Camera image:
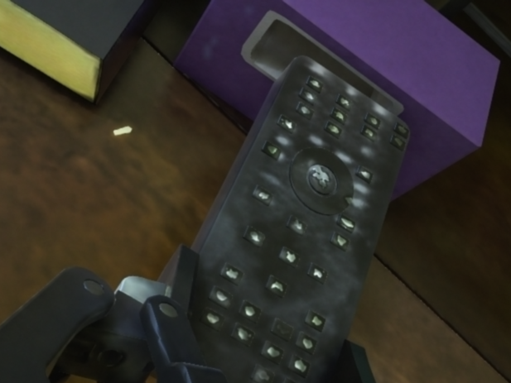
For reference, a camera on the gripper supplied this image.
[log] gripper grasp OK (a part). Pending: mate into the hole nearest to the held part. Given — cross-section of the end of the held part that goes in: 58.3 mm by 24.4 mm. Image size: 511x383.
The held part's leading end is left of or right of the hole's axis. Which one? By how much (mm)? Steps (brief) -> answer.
Leading end at (343, 102), hole at (319, 80)
Gap along the axis ≈ 10.3 mm
Pushed straight in, it lands at (349, 86)
Its miss has a component of 30.3 px right
Scale that way ≈ 2.3 px/mm
Offset = 30.3 / 2.3 = 13.2 mm
Answer: Right, 13.2 mm
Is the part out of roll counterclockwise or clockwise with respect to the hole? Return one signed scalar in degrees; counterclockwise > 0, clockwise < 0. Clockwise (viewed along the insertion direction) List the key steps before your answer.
Across its leading end, its midline runs from (290, 66) to (393, 136)
Matched to the hole, that would run from (291, 66) to (393, 136)
So it's rolled about 1° counterclockwise
Answer: 1
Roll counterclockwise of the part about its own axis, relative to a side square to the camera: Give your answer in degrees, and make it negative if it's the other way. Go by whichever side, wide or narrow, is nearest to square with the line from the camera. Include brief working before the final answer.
Across its leading end, its midline runs from (290, 66) to (393, 136)
Square to the camera, that would run from (283, 79) to (403, 125)
So it's rolled about 18° clockwise
Answer: -18
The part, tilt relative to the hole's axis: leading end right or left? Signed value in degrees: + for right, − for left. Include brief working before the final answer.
Leading end at (343, 102)
50 mm back along its center line: (306, 193)
If it were straight, that would be at (305, 189)
The difference has a component of 2.4 px right
At about 2.65 px/mm, that's 2.4 / 2.65 = 0.9 mm
Its tail end leans asin(0.9 / 50) = 1° that way, so its leading end points left
Answer: -1
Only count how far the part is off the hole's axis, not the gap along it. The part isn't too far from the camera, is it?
No, it isn't.
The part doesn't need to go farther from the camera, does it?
Yes, it does.
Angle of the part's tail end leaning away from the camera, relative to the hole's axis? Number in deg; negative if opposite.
3
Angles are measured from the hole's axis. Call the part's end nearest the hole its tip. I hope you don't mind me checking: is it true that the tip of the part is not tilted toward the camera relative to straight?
No
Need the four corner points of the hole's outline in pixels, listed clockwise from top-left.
(277, 16), (396, 104), (356, 136), (245, 57)
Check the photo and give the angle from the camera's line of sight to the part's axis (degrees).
47 deg
